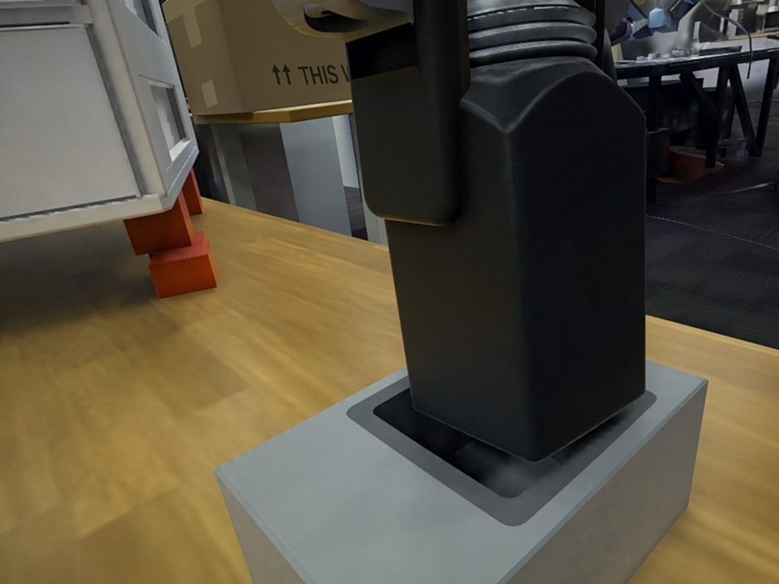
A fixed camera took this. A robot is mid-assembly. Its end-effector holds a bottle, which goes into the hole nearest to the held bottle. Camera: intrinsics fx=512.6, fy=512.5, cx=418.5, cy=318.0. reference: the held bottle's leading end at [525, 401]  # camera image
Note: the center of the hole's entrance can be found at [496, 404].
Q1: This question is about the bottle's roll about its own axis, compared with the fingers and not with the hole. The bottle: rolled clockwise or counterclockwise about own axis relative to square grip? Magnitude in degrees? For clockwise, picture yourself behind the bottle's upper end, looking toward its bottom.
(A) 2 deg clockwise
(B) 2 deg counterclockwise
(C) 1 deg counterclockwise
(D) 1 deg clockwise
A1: A
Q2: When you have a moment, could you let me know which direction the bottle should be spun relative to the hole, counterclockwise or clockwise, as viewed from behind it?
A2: Counterclockwise
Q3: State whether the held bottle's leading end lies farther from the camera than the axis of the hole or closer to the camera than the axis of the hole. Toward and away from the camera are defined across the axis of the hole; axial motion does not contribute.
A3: closer
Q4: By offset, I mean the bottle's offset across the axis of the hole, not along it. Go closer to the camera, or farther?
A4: Farther.
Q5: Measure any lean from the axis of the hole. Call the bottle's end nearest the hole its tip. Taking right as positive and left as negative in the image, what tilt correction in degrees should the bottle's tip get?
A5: -3°
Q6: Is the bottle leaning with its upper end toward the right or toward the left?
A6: Its upper end is leaning toward the left.
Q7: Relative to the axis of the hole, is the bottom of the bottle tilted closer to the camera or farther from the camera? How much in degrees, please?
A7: closer, 9 deg
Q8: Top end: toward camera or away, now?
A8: away
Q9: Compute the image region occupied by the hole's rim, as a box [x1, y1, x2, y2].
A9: [367, 342, 633, 503]
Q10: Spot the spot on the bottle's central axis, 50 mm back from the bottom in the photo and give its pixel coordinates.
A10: [503, 135]
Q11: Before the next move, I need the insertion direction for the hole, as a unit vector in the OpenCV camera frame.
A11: [0.10, 0.90, 0.42]
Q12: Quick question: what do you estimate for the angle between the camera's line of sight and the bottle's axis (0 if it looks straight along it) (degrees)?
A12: 64 deg
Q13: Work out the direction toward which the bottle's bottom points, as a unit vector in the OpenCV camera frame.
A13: [0.13, 0.95, 0.27]
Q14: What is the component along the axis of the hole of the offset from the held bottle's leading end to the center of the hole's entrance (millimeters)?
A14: 3.5 mm
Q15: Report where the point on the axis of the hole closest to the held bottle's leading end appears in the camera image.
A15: [496, 390]
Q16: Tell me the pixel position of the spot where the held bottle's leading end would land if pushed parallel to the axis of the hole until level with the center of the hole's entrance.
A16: [525, 415]
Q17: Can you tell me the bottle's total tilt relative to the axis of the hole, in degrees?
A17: 9 deg
